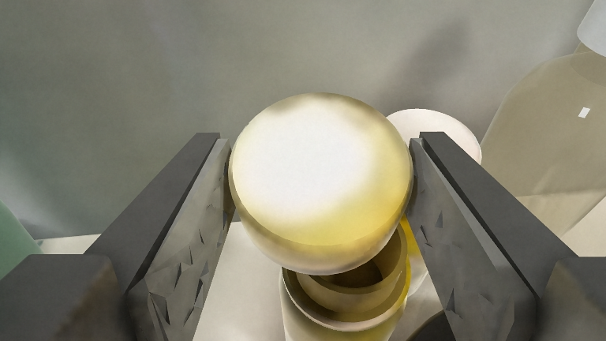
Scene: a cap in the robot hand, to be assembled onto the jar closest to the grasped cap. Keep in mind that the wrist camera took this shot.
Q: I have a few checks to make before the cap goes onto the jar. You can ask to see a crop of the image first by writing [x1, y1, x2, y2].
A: [140, 21, 460, 341]
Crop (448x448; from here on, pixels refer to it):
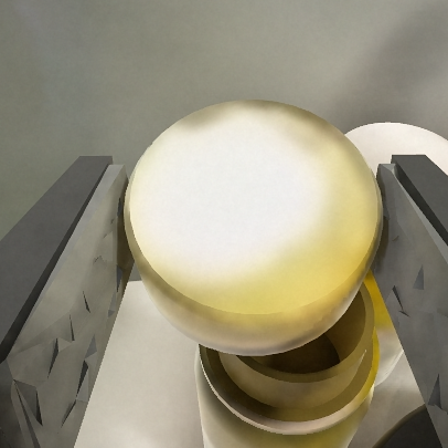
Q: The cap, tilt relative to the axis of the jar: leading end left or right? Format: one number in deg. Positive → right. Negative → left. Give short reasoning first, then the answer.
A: Leading end at (250, 245)
10 mm back along its center line: (252, 211)
If it were straight, that would be at (252, 198)
The difference has a component of 1.5 px right
At about 7.84 px/mm, that's 1.5 / 7.84 = 0.2 mm
Its back end leans asin(0.2 / 10) = 1° that way, so its leading end points left
=> -1
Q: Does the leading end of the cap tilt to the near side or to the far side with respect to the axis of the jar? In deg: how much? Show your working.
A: If it were straight, the cap would be seen about 37° from end-on
It's seen about 25° from end-on
Its back end leans 37 - 25 = 12° to the near side, so its leading end points to the far side
=> Far side, 12 degrees
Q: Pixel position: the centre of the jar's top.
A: (294, 305)
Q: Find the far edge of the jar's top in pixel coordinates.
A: (299, 242)
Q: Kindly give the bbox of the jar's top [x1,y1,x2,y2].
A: [215, 242, 375, 382]
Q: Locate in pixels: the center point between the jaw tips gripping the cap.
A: (250, 211)
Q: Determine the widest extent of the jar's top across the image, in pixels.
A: 162 px
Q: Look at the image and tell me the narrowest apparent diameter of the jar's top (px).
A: 138 px
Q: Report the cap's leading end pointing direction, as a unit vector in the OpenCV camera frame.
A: [0.02, 0.49, 0.87]
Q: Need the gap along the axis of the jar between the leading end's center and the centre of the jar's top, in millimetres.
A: 15.3 mm
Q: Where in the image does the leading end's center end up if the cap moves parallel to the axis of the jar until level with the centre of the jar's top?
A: (247, 301)
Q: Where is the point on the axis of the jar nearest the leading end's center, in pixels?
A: (304, 249)
